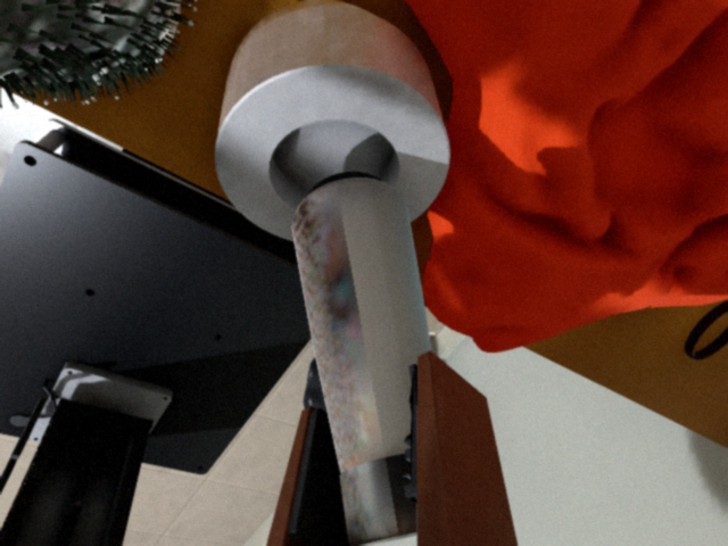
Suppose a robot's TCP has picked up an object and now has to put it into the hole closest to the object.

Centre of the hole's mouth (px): (335, 174)
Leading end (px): (346, 201)
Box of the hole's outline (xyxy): [269, 119, 399, 218]
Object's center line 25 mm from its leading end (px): (356, 256)
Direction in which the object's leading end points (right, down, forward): [-0.16, -0.86, 0.49]
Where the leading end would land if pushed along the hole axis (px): (345, 189)
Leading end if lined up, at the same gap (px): (335, 185)
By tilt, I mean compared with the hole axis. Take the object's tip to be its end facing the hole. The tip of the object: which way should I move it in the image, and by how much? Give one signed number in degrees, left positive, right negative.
-4.9°
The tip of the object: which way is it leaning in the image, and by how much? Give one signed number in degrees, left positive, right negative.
4.9°
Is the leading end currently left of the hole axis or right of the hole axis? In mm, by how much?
3.7 mm right
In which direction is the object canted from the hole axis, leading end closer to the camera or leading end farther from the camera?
Closer
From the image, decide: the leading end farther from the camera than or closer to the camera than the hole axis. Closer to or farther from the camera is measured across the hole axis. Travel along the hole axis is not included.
Farther
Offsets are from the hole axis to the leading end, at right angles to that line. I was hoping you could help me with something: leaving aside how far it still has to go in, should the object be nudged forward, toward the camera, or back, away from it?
forward
